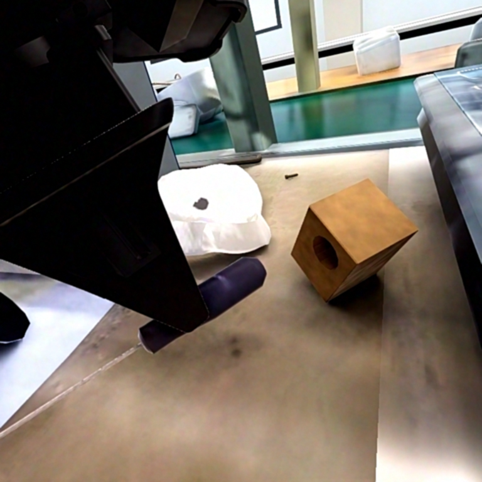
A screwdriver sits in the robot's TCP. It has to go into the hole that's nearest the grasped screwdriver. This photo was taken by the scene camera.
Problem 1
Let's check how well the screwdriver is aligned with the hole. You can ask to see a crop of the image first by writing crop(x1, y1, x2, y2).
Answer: crop(160, 180, 370, 390)
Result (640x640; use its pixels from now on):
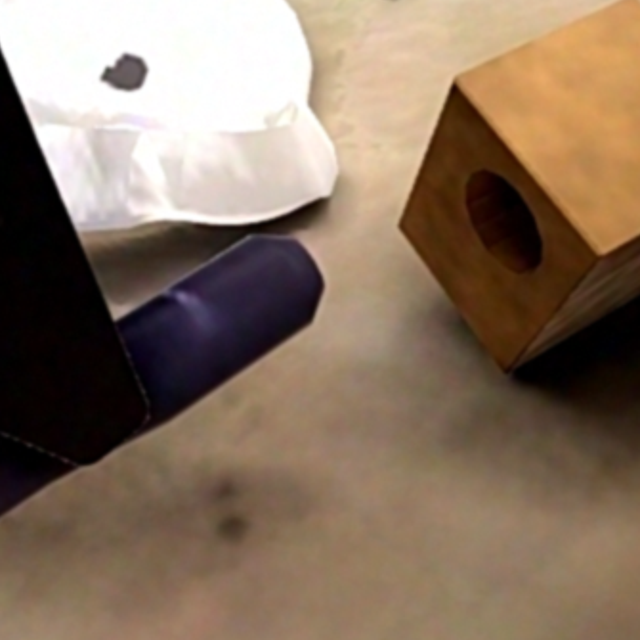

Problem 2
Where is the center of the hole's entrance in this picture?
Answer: (501,222)

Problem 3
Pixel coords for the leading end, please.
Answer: (305,264)

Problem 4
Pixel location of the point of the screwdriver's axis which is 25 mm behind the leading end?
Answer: (161,358)

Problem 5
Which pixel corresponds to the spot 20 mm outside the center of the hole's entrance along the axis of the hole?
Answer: (389,281)

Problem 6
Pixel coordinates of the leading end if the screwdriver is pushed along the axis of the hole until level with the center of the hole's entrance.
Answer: (457,187)

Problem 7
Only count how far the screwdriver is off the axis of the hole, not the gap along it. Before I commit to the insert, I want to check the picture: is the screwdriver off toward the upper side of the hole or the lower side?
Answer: It's off toward the upper side in the picture.

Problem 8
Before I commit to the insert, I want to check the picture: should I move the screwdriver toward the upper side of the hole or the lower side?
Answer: Move it toward the lower side in the picture.

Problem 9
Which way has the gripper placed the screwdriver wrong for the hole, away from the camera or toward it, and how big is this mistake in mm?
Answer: Away from the camera, 7 mm.

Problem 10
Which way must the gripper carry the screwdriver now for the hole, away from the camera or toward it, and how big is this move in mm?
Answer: Toward the camera, 7 mm.

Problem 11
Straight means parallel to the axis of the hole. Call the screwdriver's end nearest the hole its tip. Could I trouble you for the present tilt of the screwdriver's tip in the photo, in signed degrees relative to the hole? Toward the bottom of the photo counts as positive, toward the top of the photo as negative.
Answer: -6°

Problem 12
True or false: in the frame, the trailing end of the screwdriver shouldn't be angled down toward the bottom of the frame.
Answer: True

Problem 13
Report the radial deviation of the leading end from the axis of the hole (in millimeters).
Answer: 10 mm
